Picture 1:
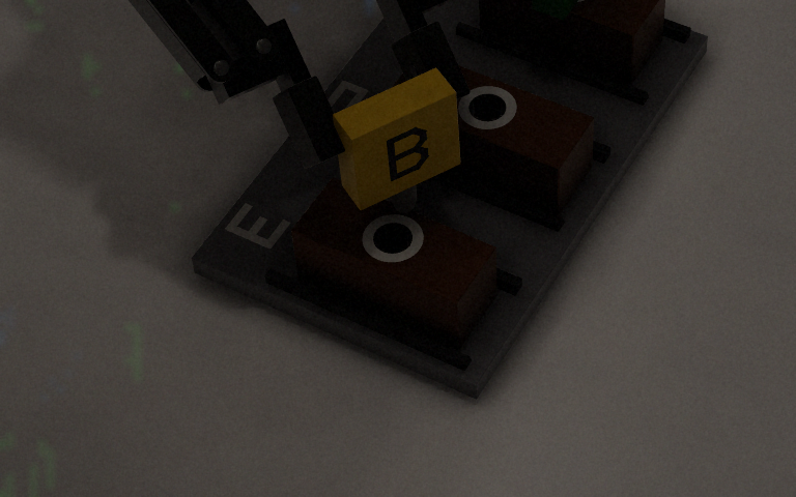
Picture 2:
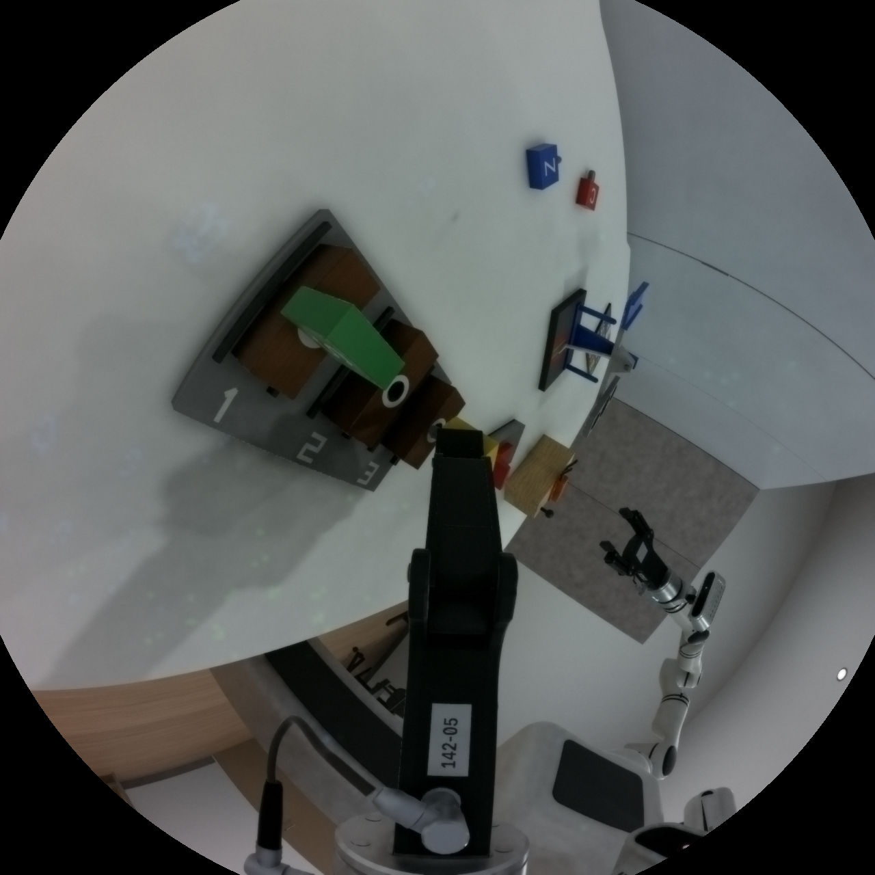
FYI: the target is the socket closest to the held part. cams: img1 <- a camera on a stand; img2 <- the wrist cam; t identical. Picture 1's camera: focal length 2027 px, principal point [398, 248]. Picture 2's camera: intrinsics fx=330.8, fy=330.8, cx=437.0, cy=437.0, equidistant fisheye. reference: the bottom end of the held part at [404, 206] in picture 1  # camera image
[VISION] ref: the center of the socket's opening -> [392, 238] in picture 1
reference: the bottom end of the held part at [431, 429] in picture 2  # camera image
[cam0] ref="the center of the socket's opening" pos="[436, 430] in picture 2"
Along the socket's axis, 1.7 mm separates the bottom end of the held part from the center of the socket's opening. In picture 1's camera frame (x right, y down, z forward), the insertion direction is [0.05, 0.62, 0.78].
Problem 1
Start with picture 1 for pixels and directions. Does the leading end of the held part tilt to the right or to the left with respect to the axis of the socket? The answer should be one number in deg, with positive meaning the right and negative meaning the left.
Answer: 1
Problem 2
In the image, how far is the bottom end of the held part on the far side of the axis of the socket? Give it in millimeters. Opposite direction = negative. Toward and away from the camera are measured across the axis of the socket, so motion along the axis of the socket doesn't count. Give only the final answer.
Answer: 8
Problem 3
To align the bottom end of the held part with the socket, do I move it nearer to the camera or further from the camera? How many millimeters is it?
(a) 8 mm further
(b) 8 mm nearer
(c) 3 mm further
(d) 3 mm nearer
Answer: b
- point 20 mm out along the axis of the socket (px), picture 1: [388, 181]
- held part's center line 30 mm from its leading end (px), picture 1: [395, 118]
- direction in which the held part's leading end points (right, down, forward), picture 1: [0.07, 0.62, 0.78]
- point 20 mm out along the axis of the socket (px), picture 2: [467, 450]
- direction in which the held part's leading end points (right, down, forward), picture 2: [-0.73, -0.50, 0.46]
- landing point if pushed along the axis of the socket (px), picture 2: [428, 427]
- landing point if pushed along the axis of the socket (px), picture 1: [405, 210]
